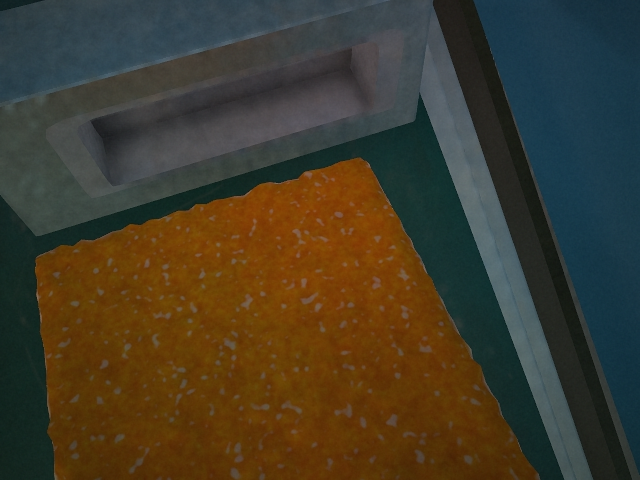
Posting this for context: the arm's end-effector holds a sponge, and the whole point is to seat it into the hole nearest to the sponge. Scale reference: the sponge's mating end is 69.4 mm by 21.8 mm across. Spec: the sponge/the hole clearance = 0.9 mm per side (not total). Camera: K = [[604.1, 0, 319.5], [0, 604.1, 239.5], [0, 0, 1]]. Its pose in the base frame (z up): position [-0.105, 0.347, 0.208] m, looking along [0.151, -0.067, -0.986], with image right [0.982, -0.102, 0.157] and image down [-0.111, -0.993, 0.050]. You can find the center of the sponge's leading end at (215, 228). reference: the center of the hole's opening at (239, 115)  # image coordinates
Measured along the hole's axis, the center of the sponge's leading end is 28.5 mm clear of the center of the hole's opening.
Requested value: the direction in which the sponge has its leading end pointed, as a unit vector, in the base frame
[-0.16, 0.77, -0.62]
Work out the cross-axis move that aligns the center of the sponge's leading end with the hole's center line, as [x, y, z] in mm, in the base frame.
[13.3, 2.6, -0.2]
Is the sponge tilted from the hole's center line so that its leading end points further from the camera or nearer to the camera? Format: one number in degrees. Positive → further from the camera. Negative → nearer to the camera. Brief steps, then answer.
If it were straight, the sponge would be seen about 57° from end-on
It's seen about 53° from end-on
Its back end leans 57 - 53 = 4° nearer to the camera, so its leading end points further from the camera
Final answer: 4
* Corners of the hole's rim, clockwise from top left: (72, 124), (379, 37), (375, 108), (109, 188)
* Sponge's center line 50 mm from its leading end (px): (285, 455)
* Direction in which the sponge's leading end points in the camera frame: [-0.33, -0.78, 0.54]
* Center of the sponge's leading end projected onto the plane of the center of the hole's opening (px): (184, 131)
